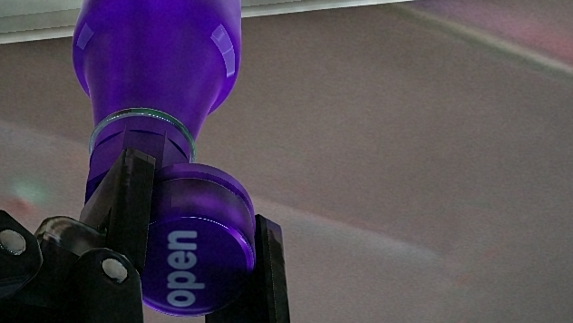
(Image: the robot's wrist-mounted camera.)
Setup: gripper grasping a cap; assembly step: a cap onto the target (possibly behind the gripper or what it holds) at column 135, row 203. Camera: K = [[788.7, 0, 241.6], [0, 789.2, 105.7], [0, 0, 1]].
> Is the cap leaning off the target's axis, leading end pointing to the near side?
no
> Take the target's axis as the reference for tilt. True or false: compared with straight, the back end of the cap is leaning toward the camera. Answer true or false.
true
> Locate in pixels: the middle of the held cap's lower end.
(189, 218)
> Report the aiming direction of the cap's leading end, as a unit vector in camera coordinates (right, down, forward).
[-0.04, -0.46, 0.89]
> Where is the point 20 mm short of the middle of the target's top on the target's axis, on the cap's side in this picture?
(125, 270)
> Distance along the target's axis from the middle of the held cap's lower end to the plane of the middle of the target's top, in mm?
4 mm
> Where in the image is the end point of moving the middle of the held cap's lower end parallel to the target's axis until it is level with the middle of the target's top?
(190, 207)
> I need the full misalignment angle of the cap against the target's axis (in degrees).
9
